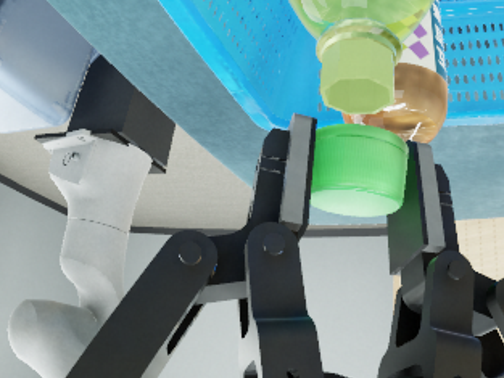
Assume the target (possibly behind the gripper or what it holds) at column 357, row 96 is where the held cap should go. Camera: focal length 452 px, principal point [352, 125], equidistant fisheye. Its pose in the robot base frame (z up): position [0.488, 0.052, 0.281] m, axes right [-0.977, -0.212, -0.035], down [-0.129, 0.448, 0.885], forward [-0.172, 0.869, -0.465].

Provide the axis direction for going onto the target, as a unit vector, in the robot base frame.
[0.00, 0.00, -1.00]

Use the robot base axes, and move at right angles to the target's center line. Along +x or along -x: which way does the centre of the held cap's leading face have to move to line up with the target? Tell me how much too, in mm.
0.1 mm +x

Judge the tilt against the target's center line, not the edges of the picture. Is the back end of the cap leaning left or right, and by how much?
Left, 3°

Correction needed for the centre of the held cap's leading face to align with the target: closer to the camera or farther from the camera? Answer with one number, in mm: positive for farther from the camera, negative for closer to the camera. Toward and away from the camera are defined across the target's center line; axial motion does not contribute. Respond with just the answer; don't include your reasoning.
1.8

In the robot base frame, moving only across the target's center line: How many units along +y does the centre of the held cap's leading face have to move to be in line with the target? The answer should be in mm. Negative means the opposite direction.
1.9

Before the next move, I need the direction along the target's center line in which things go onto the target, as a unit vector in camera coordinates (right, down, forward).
[0.04, -0.88, 0.46]

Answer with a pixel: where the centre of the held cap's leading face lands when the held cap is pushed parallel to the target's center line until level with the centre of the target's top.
[359, 94]

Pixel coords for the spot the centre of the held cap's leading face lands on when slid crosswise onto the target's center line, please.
[356, 148]

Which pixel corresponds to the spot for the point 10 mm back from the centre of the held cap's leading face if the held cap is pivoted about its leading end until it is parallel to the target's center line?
[356, 176]
